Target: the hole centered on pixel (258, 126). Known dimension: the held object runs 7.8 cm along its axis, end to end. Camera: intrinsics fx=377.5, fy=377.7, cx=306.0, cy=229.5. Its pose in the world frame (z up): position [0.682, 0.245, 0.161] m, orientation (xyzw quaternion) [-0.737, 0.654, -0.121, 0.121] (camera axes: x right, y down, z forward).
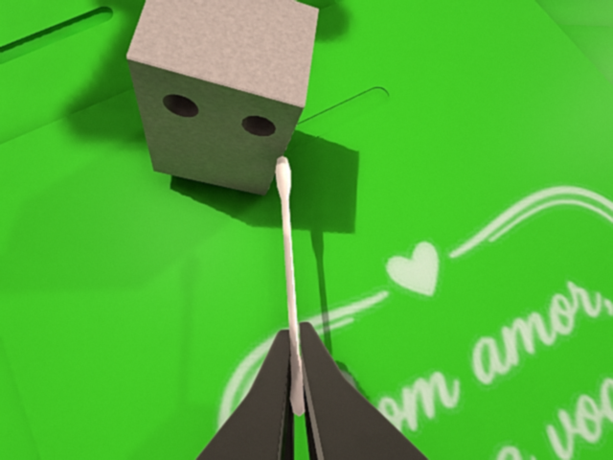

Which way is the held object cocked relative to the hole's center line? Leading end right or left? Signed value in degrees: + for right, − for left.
-11
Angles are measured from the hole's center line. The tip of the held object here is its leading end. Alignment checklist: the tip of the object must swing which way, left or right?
right
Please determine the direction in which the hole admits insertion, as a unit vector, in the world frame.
[1.00, 0.00, 0.00]
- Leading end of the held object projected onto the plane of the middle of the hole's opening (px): (282, 152)
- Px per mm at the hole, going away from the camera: 1.9
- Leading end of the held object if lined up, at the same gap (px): (257, 130)
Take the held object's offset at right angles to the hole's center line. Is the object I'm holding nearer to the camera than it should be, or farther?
It's farther than it should be.
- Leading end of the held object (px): (282, 156)
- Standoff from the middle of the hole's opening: 1.5 mm
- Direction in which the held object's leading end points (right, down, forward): [-0.08, -0.94, 0.32]
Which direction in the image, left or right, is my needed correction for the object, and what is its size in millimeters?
Left, 8.8 mm
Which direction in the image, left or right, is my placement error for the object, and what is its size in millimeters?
Right, 8.8 mm
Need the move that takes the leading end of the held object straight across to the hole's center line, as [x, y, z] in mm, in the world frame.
[0.0, 6.7, 13.2]
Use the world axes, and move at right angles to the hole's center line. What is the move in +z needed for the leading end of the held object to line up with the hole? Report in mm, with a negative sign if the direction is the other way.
13.2
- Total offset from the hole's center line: 14.9 mm
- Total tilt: 11 degrees
